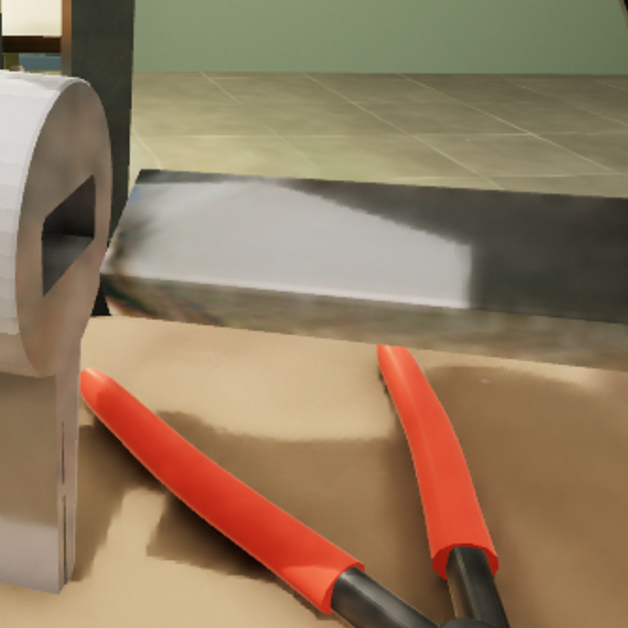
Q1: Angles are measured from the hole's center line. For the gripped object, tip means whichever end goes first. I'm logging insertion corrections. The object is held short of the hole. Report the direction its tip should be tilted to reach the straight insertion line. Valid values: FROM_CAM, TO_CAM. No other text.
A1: TO_CAM

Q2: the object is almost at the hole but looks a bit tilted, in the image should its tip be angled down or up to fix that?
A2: its tip should be angled up.

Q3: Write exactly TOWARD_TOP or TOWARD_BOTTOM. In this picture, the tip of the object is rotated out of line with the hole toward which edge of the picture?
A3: TOWARD_BOTTOM

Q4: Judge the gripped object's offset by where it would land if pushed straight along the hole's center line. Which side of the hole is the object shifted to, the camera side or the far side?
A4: The camera side, 2.2 mm.

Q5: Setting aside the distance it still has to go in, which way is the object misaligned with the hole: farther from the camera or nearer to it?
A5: Nearer

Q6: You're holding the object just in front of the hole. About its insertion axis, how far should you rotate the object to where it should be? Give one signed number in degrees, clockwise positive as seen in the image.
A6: +27°

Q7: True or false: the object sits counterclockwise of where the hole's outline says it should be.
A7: True.

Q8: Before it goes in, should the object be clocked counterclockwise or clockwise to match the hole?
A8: clockwise
